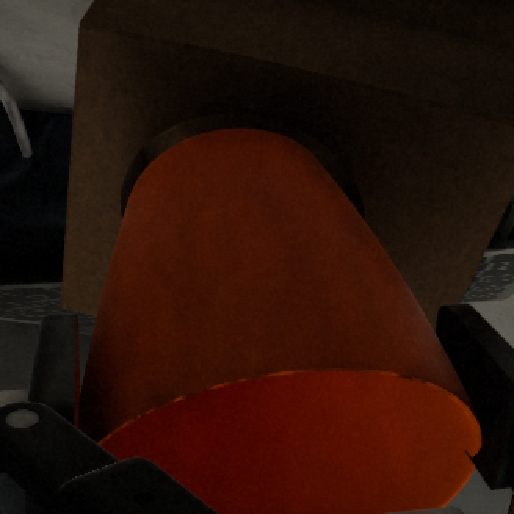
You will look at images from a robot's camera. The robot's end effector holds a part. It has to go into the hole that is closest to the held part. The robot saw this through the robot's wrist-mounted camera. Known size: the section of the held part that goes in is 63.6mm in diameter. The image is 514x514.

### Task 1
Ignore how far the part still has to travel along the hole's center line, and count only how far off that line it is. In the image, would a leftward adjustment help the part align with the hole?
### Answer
No
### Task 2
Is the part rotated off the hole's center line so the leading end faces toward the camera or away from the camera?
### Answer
toward
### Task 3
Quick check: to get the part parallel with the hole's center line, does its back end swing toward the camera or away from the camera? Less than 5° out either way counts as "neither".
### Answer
neither
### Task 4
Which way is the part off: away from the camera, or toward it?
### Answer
toward
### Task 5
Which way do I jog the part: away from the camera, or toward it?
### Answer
away
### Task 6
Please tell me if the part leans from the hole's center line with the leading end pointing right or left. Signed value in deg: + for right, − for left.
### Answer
-15.5
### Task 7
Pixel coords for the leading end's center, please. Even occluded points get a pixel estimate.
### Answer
x=229, y=208
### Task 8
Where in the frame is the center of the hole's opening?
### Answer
x=240, y=220
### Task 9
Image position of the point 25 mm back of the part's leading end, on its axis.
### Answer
x=243, y=282
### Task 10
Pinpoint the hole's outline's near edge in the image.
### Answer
x=262, y=117
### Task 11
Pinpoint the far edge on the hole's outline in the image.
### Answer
x=221, y=305
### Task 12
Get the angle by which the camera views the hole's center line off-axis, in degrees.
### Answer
39.2
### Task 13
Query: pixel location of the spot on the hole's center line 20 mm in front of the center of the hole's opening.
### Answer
x=230, y=271
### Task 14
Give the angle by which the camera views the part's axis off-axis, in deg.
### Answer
42.5
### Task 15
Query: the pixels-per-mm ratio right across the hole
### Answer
3.8
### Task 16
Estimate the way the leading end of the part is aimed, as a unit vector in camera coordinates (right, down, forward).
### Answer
[0.00, -0.68, 0.73]
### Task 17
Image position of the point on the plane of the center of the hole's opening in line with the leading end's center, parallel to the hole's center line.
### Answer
x=233, y=191
